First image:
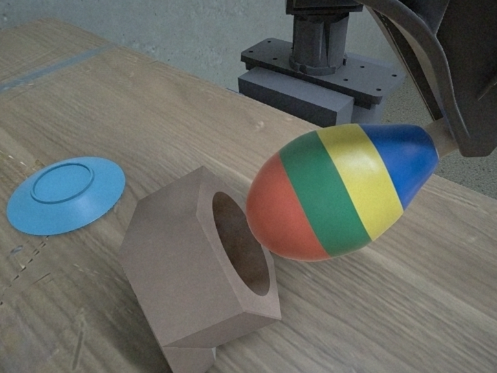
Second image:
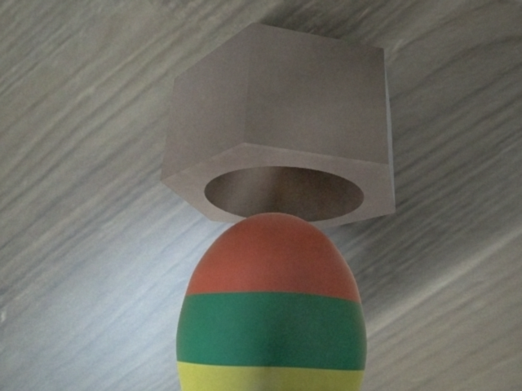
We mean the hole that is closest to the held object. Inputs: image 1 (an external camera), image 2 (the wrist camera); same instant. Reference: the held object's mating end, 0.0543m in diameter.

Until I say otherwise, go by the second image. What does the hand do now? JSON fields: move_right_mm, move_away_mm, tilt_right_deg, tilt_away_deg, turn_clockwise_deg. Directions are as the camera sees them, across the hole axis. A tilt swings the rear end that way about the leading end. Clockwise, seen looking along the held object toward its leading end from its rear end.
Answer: {"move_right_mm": 2.5, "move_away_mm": 8.5, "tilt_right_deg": -1, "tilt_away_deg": -1, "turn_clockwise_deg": 0}

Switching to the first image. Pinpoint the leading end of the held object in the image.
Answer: (251, 229)

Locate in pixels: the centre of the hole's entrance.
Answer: (242, 241)

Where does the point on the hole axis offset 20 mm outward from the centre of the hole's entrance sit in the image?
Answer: (277, 225)

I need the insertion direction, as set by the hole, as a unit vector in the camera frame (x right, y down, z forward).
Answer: [-0.86, 0.44, 0.23]

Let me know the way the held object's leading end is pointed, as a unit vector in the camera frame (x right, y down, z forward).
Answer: [-0.87, 0.45, 0.22]

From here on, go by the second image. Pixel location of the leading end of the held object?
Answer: (275, 215)

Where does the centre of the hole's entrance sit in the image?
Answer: (283, 198)

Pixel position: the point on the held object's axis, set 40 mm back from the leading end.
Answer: (271, 340)

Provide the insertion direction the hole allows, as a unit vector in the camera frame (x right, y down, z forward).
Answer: [0.05, -0.93, 0.35]

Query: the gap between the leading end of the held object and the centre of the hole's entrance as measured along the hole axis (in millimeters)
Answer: 9.3 mm

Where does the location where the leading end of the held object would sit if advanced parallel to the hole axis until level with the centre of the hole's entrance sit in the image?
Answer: (276, 189)

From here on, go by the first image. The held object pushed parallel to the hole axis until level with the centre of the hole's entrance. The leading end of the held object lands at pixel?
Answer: (235, 237)
